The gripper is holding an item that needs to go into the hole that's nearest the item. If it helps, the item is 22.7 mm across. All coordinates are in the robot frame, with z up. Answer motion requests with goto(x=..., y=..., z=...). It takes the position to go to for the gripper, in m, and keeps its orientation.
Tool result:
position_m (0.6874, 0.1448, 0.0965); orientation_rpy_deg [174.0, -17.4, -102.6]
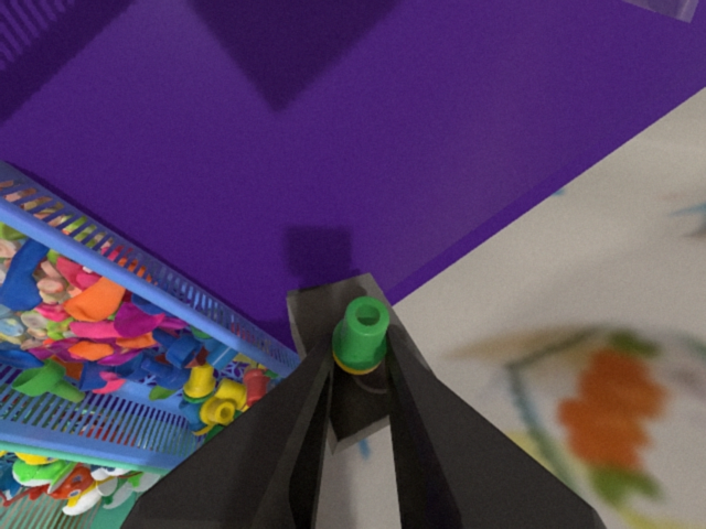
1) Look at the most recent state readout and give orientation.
[174.0, -17.4, -102.6]
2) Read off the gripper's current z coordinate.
0.0965 m
